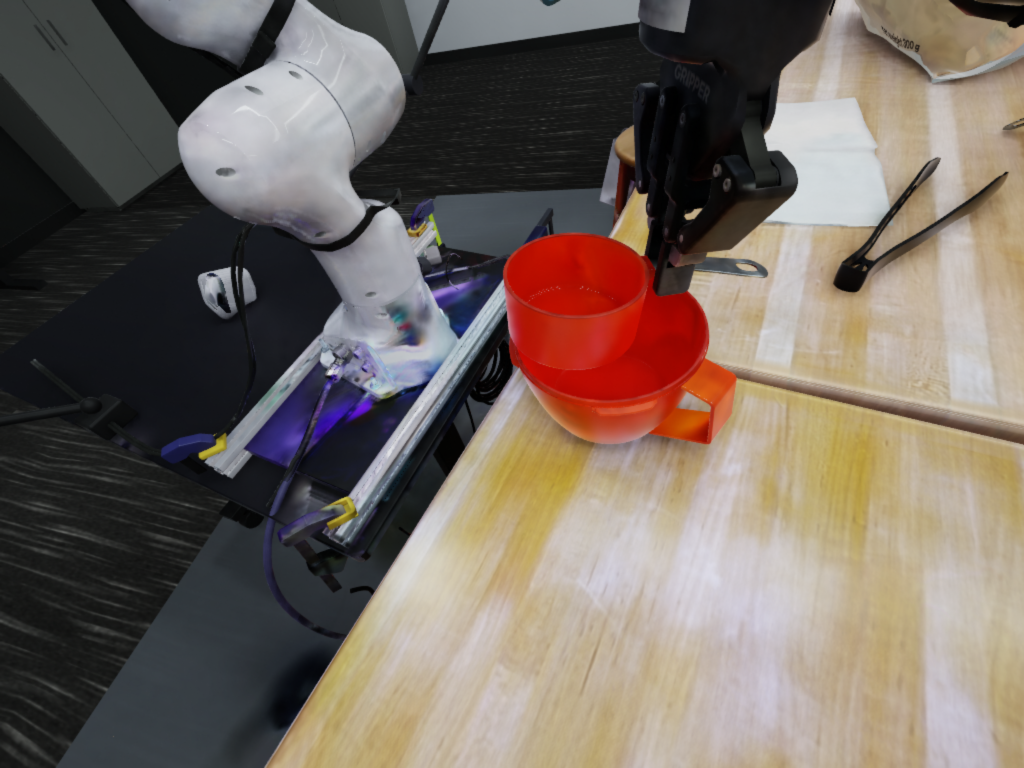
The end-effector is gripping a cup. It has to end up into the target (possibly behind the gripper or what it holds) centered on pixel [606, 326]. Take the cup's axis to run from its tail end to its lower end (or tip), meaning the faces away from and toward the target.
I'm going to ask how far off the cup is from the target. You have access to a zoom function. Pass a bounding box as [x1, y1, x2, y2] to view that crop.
[360, 130, 830, 600]
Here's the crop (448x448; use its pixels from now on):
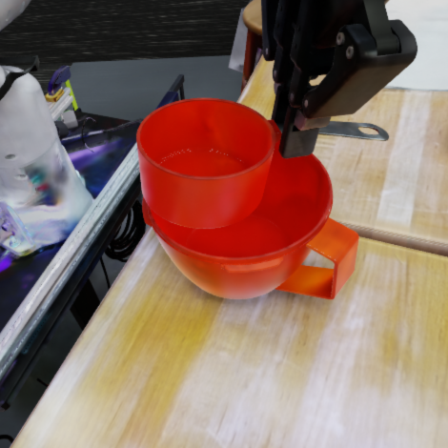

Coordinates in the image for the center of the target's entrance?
[235, 187]

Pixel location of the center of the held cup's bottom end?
[201, 186]

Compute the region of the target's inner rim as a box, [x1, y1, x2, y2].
[148, 133, 329, 257]

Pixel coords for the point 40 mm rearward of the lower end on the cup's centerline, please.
[204, 139]

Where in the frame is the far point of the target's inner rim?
[229, 133]

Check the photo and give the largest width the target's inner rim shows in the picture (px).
181 px

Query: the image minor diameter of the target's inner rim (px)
124 px

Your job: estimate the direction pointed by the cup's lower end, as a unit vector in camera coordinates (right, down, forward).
[0.05, 0.66, 0.75]

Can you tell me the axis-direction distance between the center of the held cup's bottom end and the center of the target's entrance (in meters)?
0.0166 m

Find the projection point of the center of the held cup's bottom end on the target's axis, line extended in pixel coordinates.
[234, 170]

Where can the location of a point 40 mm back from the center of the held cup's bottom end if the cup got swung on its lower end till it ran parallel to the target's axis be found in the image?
[196, 141]

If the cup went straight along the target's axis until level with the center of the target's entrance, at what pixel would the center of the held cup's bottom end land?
[203, 202]

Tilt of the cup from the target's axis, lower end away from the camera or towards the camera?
Towards

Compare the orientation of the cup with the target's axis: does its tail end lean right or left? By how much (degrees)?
Right, 7 degrees

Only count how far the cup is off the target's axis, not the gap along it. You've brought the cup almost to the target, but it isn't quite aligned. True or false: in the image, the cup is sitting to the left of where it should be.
True

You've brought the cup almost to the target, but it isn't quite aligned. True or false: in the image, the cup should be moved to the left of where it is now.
False

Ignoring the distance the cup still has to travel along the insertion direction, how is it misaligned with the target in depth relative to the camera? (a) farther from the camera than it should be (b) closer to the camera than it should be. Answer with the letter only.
b

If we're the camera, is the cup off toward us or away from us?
toward us
